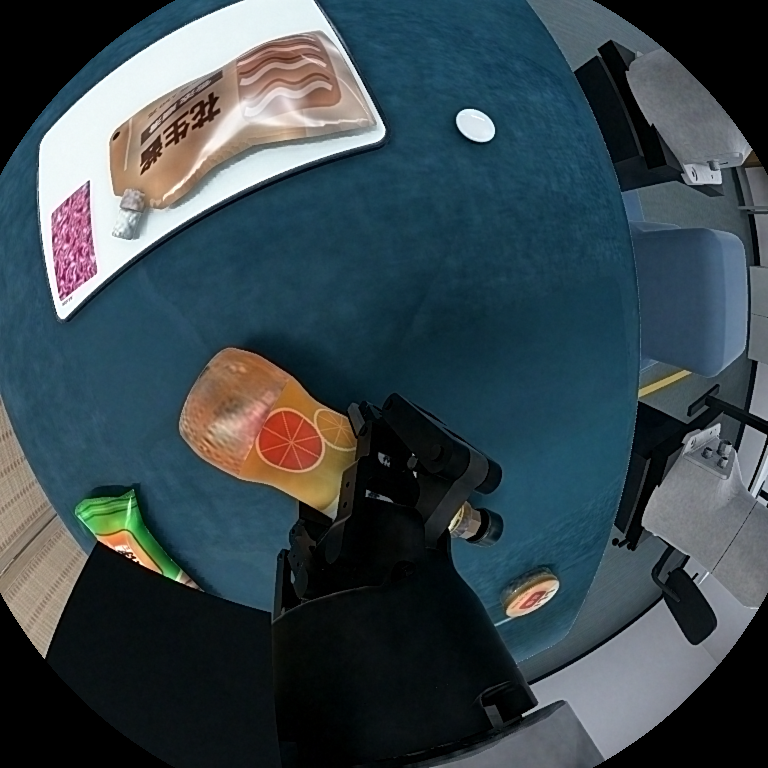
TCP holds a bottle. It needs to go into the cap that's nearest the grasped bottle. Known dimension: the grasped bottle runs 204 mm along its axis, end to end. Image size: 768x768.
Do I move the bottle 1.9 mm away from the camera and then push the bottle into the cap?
Not yet. That move goes the wrong way. Move the bottle 1.9 mm towards the camera. Then slide it straight in.
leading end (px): (469, 523)
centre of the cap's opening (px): (475, 524)
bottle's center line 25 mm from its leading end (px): (445, 514)
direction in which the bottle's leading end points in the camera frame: [0.82, 0.50, 0.26]
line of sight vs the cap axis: 47°
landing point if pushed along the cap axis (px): (473, 525)
